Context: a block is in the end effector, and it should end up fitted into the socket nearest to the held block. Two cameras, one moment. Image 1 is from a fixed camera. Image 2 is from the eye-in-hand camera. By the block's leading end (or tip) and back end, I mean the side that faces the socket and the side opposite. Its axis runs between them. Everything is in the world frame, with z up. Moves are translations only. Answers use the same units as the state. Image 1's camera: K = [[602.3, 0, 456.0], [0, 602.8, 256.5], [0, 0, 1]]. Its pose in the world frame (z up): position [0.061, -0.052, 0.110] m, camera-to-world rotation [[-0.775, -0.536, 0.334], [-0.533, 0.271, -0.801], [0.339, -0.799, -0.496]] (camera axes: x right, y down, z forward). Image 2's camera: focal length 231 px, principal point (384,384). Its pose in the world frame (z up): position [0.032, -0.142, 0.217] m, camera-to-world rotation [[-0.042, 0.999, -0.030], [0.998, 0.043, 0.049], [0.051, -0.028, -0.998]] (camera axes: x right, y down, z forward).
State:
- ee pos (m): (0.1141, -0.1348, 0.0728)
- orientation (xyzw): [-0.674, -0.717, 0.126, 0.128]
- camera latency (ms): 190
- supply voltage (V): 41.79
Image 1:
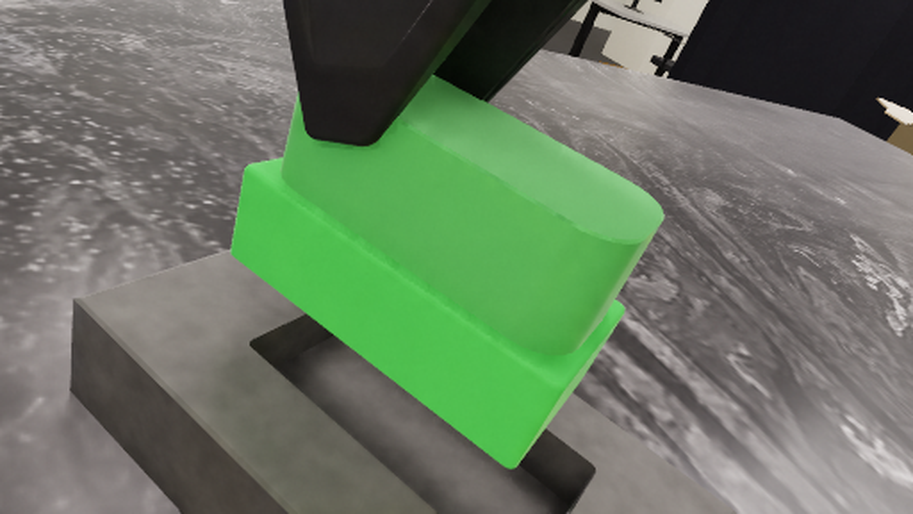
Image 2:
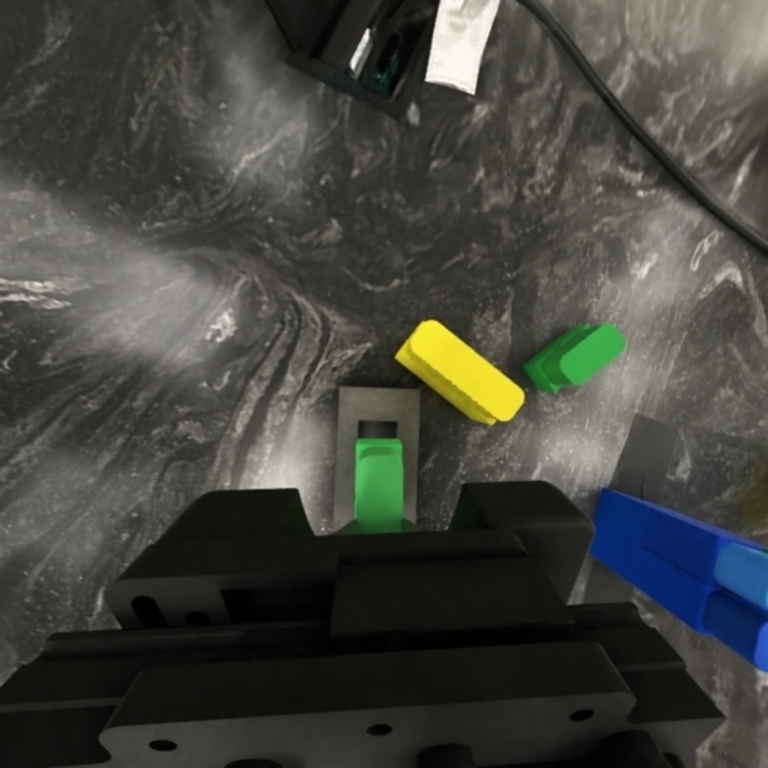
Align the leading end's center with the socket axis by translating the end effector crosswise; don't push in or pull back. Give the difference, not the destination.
(-0.0100, -0.0014, 0.0000)
